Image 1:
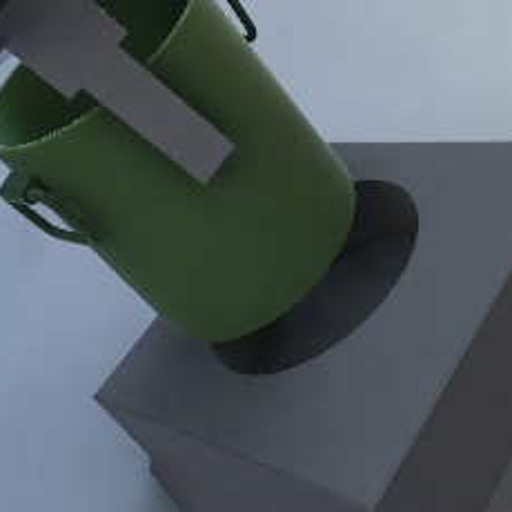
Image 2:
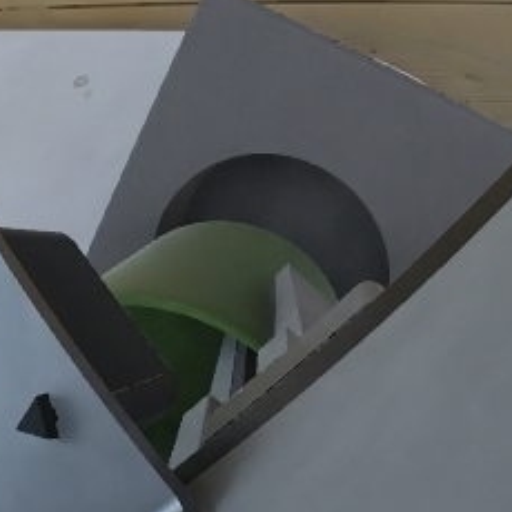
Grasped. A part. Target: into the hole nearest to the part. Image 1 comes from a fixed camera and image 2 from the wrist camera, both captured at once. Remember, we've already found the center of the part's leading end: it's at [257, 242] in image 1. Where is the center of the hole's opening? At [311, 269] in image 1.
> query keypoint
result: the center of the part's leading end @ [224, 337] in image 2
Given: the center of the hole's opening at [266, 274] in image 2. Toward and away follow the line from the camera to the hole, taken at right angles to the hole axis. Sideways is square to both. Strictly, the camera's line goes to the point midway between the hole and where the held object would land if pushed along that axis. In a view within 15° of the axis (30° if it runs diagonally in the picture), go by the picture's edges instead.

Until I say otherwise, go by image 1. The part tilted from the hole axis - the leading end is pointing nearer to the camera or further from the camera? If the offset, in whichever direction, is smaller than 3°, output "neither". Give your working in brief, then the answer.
If it were straight, the part would be seen about 62° from end-on
It's seen about 56° from end-on
Its back end leans 62 - 56 = 6° nearer to the camera, so its leading end points further from the camera
So: Further
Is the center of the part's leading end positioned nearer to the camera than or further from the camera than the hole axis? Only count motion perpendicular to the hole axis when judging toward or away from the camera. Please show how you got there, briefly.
Image 1: leading end at [257, 242], hole at [311, 269]
Image 2: leading end at [224, 337], hole at [266, 274]
Let g be the gap along the axis, d the offset away from image 1's camera, and s the offset to the right in image 1
s ≈ -7.8 mm
In image 1 it looks 18.0 mm out along the axis: 0.85 g + 0.52 d + 0.01 s = 18.0
In image 2 it looks 24.0 mm out along the axis: 0.36 g + 0.91 d - 0.22 s = 24.0
Solving: g = 8.3 mm, d = 21.2 mm
So: Further
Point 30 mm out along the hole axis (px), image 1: [257, 203]
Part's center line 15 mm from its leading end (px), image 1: [232, 213]
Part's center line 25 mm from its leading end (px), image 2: [208, 364]
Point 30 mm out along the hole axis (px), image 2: [241, 304]
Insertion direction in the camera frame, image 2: [0.24, -0.02, 0.97]
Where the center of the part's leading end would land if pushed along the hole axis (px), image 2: [231, 328]
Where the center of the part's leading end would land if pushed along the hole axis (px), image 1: [271, 259]
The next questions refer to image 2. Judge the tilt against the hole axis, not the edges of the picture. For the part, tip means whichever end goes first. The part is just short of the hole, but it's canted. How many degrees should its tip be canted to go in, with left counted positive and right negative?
-6°
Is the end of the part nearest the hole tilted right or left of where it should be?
left
